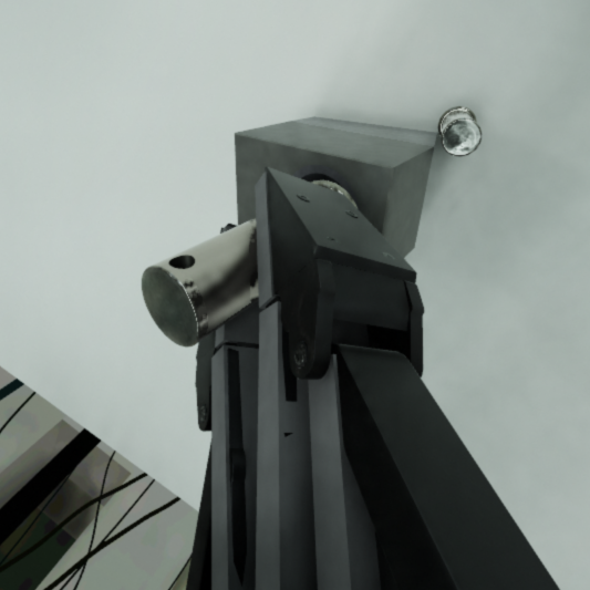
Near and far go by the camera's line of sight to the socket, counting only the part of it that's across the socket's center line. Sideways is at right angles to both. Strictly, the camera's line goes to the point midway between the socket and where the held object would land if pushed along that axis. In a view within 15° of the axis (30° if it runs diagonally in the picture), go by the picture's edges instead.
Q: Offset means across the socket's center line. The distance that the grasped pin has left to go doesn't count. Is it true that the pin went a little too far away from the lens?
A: No
